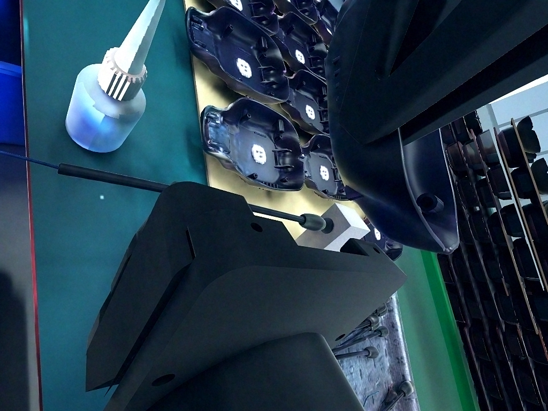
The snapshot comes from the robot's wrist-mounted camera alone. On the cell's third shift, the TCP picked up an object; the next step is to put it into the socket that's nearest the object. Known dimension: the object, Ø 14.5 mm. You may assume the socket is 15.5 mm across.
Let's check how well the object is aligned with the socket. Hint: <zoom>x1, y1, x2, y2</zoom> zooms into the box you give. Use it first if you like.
<zoom>260, 190, 360, 290</zoom>
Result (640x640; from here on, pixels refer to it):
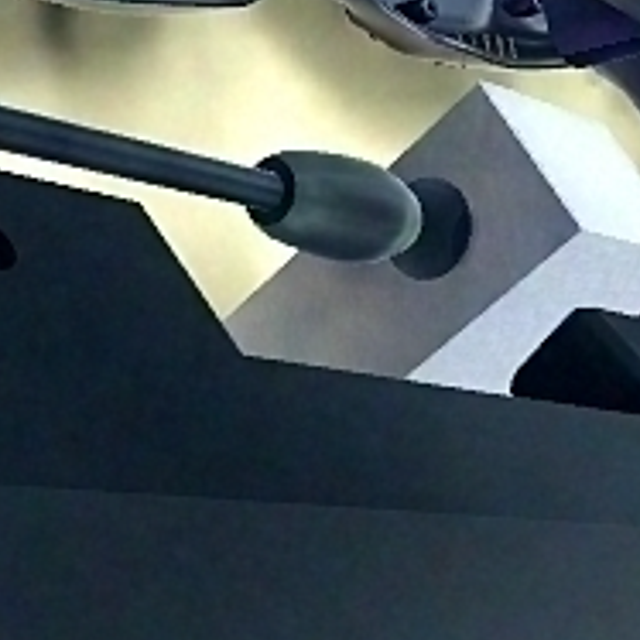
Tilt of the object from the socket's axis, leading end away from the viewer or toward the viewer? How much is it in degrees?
0 degrees
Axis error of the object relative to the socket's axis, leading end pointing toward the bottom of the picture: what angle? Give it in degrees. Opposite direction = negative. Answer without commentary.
-1
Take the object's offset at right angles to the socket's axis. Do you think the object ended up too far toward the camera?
Yes
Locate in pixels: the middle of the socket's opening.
(426, 228)
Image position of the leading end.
(394, 220)
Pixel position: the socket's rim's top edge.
(438, 177)
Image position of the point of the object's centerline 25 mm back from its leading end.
(281, 196)
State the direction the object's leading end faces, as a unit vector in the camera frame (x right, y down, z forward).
[0.72, 0.18, 0.67]
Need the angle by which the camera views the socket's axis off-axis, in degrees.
35 degrees
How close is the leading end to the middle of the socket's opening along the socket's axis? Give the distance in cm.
1.39 cm
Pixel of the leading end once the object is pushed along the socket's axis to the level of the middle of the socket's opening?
(449, 232)
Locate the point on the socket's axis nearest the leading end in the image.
(371, 215)
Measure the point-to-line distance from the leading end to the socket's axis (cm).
0.40 cm
